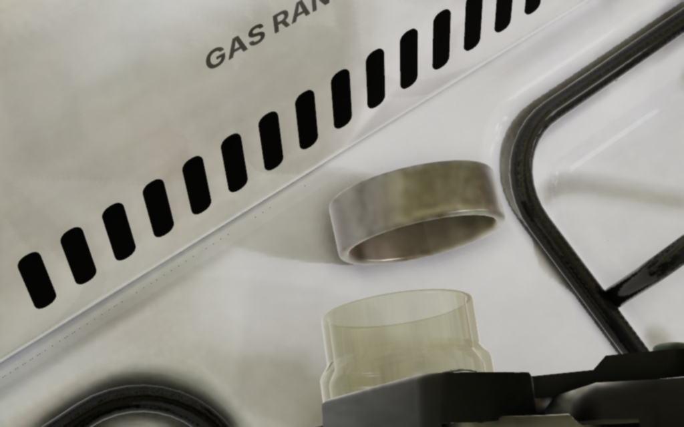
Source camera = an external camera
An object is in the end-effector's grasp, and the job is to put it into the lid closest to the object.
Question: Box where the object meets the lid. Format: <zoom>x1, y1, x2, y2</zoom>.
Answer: <zoom>250, 37, 640, 427</zoom>
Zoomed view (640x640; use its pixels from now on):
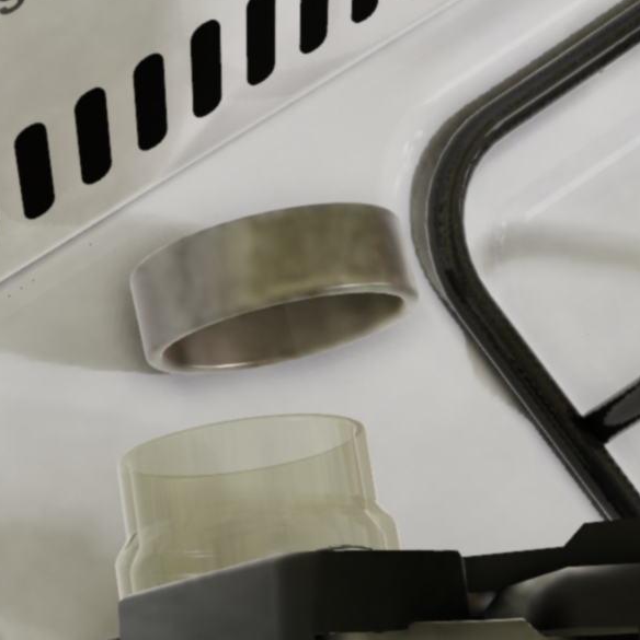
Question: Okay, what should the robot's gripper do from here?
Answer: Tilt the object's tail end 4° right and 3° farther from the camera, pivoting on its leading end. Move the object 10.2 mm right and 6.0 mm farther from the camera. Then guide it straight in.
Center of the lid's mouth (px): [283, 333]
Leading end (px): [241, 446]
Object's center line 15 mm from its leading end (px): [256, 543]
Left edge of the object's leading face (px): [117, 465]
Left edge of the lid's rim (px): [162, 361]
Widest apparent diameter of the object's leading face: 251 px
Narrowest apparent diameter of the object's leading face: 54 px
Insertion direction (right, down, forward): [-0.21, -0.94, 0.25]
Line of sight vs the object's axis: 78°
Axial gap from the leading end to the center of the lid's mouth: 17.0 mm
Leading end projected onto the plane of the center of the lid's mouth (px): [217, 340]
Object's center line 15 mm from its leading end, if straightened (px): [263, 543]
